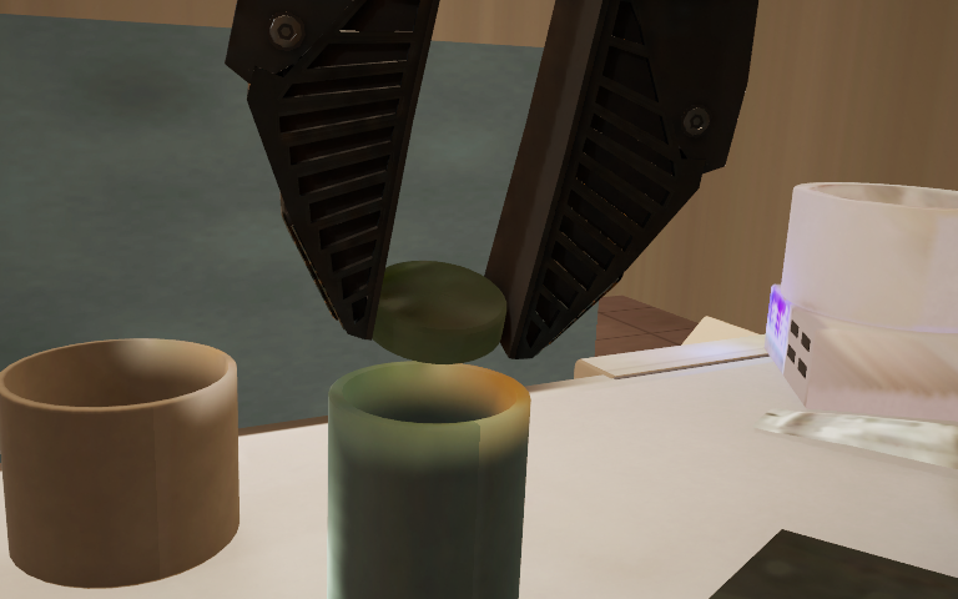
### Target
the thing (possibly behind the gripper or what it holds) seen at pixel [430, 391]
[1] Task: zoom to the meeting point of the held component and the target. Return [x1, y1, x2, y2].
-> [290, 200, 590, 500]
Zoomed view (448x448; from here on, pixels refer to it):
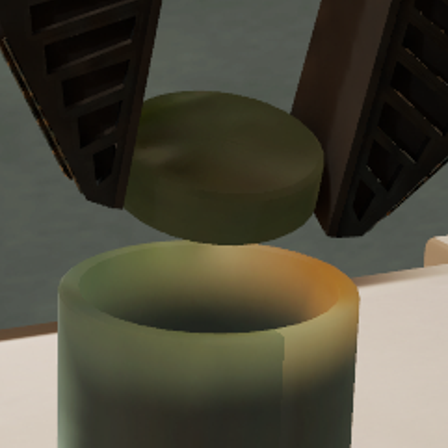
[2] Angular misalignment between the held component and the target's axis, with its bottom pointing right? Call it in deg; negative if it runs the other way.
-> -5
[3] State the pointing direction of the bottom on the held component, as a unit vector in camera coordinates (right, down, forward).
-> [-0.15, 0.86, 0.49]
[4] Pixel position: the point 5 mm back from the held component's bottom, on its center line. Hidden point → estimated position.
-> [218, 153]
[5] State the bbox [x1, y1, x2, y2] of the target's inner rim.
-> [79, 244, 339, 333]
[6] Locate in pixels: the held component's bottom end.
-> [213, 187]
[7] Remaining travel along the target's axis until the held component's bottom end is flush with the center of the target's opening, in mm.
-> 12.8 mm
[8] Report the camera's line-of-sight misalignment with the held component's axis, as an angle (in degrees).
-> 58
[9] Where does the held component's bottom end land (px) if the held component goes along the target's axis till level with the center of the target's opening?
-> [209, 284]
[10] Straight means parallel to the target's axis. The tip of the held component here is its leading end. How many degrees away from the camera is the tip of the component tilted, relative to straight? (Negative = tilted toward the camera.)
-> 16°
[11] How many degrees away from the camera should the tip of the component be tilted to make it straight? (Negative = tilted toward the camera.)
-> -16°
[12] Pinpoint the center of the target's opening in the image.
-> [209, 285]
